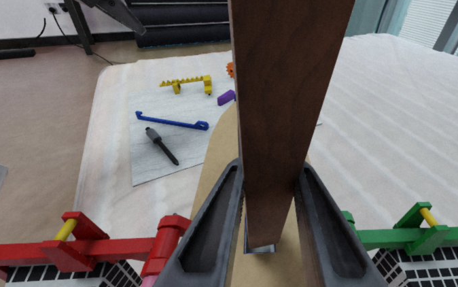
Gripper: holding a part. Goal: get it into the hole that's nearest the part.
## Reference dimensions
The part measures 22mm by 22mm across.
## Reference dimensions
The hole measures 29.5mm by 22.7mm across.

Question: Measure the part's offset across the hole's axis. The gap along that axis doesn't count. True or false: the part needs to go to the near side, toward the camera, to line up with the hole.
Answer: False
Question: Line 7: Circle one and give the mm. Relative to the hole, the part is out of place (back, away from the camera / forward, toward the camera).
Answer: Forward, toward the camera, 3.4 mm
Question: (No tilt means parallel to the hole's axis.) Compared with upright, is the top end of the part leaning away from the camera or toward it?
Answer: toward
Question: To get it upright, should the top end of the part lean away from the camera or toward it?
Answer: away
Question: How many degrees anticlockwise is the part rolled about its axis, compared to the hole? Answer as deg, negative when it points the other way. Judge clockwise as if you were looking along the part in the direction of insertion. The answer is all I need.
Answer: 8.4
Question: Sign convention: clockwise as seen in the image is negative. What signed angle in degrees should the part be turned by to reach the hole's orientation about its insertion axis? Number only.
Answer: -8.4
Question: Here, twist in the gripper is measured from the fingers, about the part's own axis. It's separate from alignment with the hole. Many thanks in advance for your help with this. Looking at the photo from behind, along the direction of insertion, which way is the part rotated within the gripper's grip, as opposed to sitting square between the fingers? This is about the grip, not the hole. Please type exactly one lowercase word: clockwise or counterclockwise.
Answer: counterclockwise
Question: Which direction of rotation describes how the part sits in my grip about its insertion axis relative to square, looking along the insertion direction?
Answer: Counterclockwise
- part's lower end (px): [261, 230]
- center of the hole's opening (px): [259, 231]
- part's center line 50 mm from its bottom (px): [263, 205]
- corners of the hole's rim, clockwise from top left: [245, 213], [273, 212], [276, 252], [243, 253]
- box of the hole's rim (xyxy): [243, 212, 276, 253]
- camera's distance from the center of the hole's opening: 19.7 cm
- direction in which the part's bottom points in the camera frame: [-0.05, 0.69, 0.72]
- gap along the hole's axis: 8.4 mm
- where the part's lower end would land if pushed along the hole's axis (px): [261, 235]
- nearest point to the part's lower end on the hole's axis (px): [259, 226]
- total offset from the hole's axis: 3.7 mm
